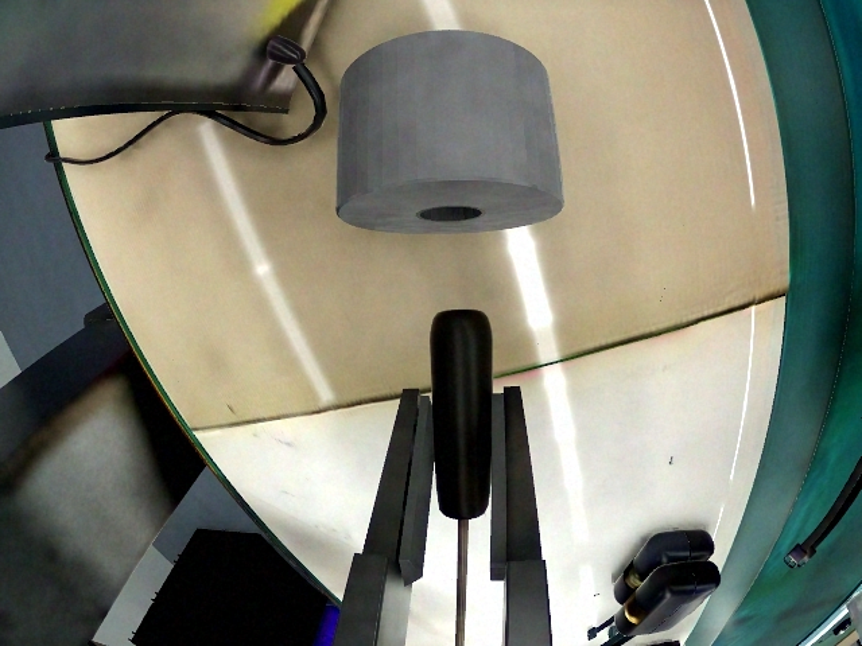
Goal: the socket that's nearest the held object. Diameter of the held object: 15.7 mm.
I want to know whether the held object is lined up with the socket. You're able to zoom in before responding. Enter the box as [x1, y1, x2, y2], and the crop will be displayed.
[290, 140, 730, 580]
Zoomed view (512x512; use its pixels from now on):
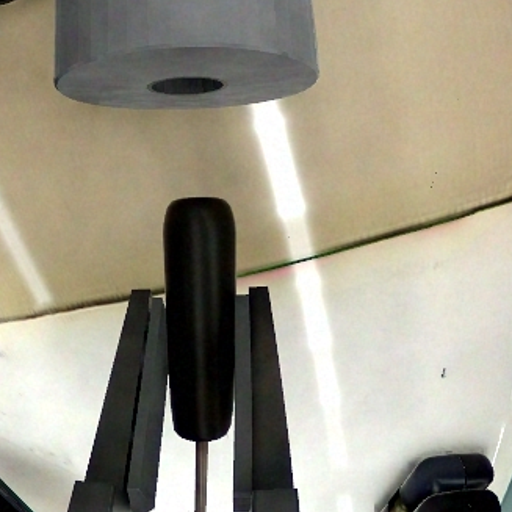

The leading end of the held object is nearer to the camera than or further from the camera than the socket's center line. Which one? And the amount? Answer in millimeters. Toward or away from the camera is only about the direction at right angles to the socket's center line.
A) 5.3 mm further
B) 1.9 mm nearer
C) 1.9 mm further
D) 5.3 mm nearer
D

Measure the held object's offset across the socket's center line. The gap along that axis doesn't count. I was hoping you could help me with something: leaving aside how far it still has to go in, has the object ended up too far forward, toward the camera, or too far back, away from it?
forward
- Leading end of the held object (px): [198, 198]
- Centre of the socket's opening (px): [187, 86]
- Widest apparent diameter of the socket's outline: 73 px
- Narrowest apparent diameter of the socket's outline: 16 px
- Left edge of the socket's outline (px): [151, 88]
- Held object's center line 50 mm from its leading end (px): [202, 420]
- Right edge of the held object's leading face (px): [229, 197]
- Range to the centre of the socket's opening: 10.7 cm
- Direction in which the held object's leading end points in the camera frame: [-0.02, -1.00, 0.04]
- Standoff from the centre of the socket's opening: 25.7 mm
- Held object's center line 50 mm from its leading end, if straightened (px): [202, 413]
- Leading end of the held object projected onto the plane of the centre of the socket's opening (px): [194, 80]
